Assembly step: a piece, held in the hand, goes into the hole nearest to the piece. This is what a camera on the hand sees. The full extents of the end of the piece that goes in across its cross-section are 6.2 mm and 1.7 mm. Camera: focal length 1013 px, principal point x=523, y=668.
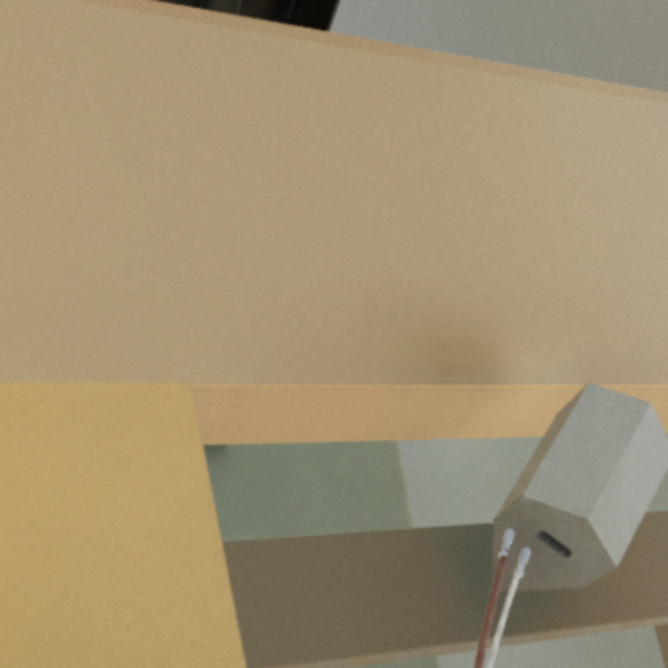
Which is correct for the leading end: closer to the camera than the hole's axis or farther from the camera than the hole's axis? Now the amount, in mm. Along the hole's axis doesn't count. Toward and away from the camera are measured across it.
1.3 mm closer

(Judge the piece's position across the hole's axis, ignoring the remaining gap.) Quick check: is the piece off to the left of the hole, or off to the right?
It's off to the left.

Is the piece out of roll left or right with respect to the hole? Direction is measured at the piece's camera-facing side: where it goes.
Right

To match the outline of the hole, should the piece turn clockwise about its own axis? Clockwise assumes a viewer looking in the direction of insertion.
No

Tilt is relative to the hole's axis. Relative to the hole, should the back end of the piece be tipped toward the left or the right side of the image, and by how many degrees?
Toward the left side, 10 degrees

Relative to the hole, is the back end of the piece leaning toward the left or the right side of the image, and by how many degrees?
Toward the right side, 10 degrees

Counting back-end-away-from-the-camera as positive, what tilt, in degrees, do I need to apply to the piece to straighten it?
17 degrees

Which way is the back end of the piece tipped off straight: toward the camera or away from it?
The back end is tipped toward the camera.
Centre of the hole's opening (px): x=554, y=544
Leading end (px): x=518, y=539
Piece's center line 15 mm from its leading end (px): x=503, y=597
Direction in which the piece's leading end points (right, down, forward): [0.17, -0.73, 0.66]
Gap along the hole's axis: 3.7 mm
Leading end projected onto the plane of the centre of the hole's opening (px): x=527, y=524
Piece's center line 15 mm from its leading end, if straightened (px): x=481, y=603
